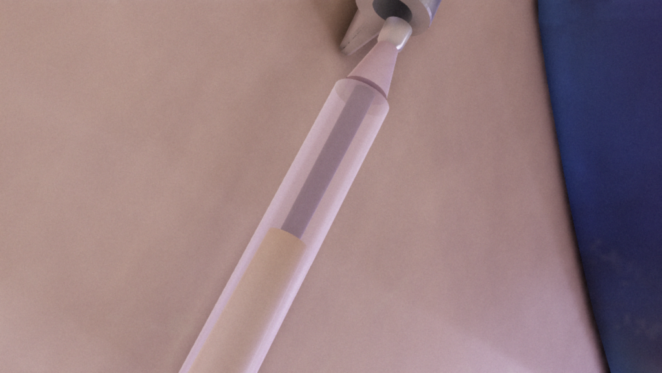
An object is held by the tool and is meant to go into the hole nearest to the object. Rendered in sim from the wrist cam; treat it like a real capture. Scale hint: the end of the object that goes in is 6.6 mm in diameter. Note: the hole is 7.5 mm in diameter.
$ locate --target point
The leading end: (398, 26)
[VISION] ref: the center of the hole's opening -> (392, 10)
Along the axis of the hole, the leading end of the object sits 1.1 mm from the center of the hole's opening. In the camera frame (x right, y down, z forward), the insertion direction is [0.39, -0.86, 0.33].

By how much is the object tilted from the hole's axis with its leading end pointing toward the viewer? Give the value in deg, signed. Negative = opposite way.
-1
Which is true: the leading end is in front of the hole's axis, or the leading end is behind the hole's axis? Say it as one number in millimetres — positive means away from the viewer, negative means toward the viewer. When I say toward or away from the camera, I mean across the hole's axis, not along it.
2.1
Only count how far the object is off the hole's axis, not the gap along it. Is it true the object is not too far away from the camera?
No
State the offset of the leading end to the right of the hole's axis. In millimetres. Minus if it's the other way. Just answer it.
2.2
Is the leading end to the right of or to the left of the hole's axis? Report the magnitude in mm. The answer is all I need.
right, 2.2 mm
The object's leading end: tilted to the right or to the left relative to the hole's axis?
right
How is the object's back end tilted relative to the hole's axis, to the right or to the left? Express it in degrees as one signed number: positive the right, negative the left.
-2
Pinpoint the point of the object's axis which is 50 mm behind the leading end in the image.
(270, 271)
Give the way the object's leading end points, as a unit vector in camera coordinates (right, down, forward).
[0.43, -0.83, 0.35]
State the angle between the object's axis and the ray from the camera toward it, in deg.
56°
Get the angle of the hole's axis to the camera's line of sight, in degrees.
57°
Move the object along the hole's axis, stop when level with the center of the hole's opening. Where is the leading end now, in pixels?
(400, 21)
